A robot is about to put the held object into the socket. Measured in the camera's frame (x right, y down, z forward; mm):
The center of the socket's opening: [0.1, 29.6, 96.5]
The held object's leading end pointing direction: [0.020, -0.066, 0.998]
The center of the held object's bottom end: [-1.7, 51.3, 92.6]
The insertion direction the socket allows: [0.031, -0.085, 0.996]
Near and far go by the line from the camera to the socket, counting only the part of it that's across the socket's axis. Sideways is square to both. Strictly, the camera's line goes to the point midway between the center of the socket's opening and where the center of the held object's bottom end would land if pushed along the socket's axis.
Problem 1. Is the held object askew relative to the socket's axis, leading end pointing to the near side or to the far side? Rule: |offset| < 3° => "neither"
neither
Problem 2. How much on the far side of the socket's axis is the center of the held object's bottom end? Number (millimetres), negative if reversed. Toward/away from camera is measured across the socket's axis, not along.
21.3
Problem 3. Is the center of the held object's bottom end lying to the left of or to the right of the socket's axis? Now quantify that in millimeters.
0.0 mm
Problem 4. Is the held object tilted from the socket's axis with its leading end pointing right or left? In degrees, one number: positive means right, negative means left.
-1
